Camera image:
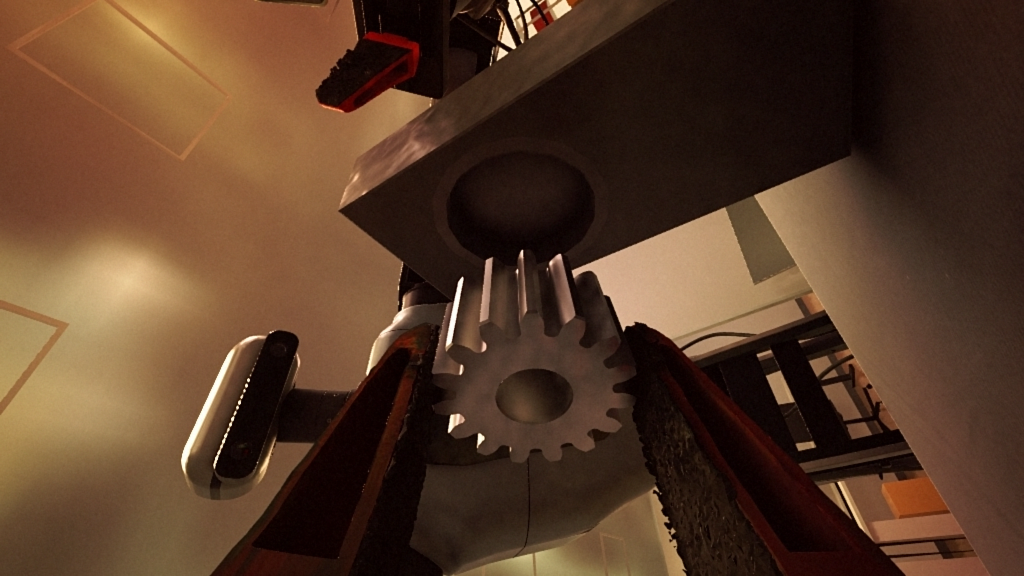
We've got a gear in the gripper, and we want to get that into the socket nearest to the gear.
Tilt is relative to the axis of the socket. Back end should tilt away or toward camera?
away

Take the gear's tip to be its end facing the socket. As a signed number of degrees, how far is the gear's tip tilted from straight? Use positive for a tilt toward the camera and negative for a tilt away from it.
-20°

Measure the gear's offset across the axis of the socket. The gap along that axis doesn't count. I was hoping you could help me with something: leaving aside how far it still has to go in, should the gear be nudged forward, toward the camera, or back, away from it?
forward

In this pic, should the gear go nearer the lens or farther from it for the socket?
Nearer

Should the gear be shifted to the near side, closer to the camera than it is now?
Yes
